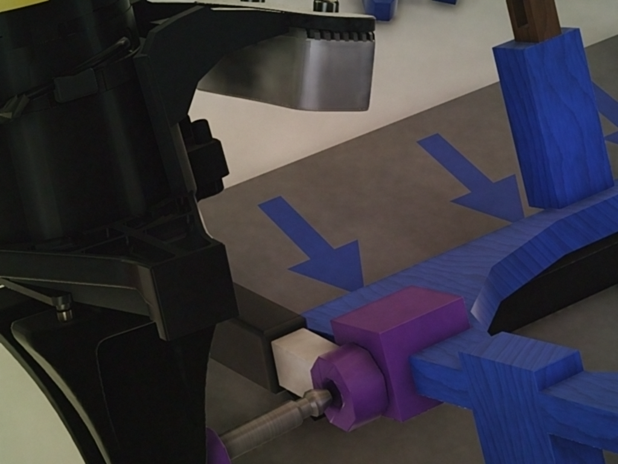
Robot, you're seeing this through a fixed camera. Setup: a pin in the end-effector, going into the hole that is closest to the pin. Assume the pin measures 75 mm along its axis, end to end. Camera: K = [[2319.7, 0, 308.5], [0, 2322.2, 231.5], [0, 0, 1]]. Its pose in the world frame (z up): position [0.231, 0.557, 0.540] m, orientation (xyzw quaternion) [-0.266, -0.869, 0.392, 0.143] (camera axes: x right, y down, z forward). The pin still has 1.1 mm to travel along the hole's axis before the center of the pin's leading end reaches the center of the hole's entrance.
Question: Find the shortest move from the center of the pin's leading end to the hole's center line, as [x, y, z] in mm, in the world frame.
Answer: [0.0, 0.1, -0.1]
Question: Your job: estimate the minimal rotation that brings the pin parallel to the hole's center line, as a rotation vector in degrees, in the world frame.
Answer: [0, -5, 3]
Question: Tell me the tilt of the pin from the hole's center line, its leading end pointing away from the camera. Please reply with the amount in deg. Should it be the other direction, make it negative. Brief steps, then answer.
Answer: If it were straight, the pin would be seen about 65° from end-on
It's seen about 71° from end-on
Its back end leans 71 - 65 = 6° away from the camera, so its leading end points towards the camera
Answer: -6
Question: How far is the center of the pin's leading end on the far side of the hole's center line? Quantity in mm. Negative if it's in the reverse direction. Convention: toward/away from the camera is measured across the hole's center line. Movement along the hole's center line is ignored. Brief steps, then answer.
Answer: Leading end at (329, 395), hole at (332, 394)
Gap along the axis ≈ 1.1 mm
Pushed straight in, it lands at (332, 393)
Its miss has a component of 0.0 px away from the camera
Scale that way ≈ 1.47 px/mm
Offset = 0.0 / 1.47 = 0.0 mm
Answer: 0.0
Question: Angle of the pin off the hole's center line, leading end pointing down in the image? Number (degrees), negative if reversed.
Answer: -1
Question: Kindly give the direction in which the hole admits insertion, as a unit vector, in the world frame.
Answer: [-1.00, 0.00, 0.02]
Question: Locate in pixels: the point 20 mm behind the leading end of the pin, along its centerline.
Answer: (270, 424)
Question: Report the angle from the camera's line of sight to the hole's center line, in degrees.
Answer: 65
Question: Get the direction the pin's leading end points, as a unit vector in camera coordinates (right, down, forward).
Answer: [0.85, -0.40, 0.35]
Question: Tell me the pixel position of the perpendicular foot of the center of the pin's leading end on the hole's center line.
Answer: (329, 395)
